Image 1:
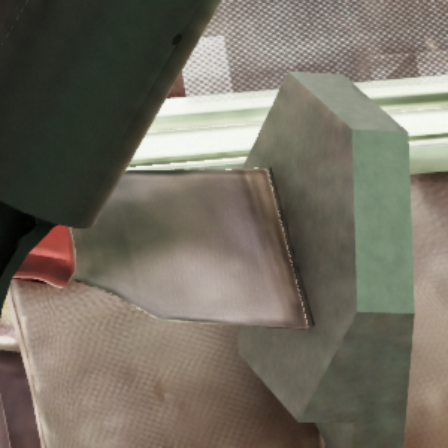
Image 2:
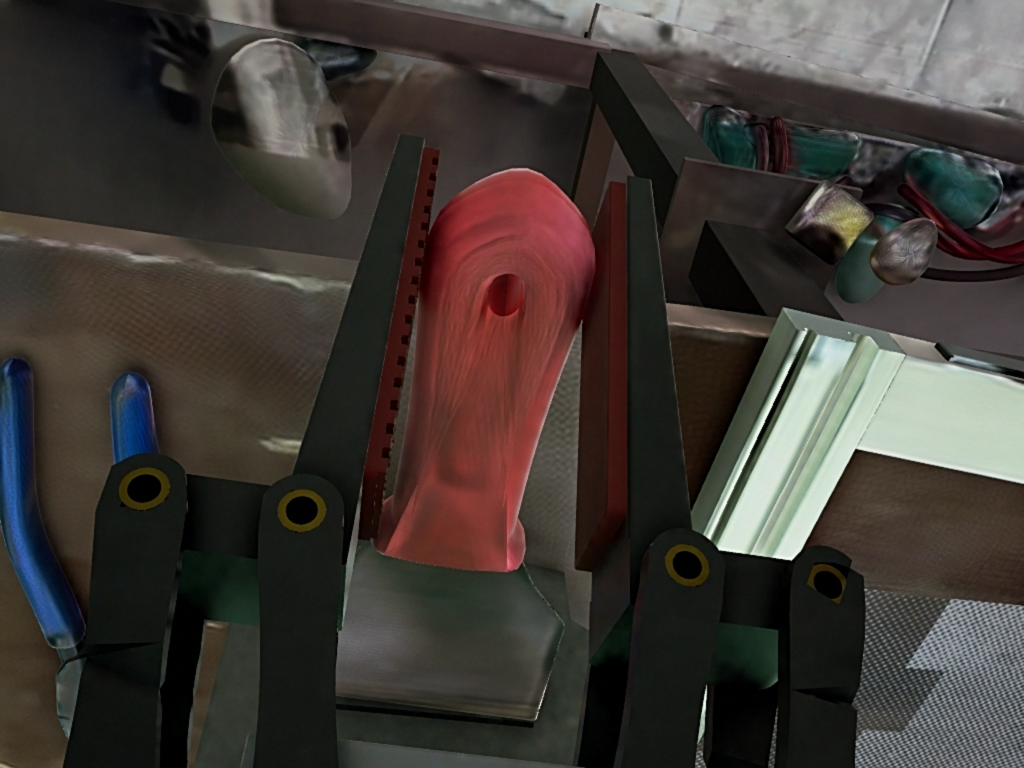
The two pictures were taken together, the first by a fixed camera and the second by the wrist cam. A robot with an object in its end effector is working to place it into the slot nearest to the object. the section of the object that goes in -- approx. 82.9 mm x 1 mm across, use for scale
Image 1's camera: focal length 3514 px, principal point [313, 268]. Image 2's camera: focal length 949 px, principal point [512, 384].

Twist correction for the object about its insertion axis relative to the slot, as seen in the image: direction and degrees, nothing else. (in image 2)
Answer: counterclockwise 2°

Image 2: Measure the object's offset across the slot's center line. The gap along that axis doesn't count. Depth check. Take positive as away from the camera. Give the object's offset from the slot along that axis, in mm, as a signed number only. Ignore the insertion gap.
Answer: +2.9
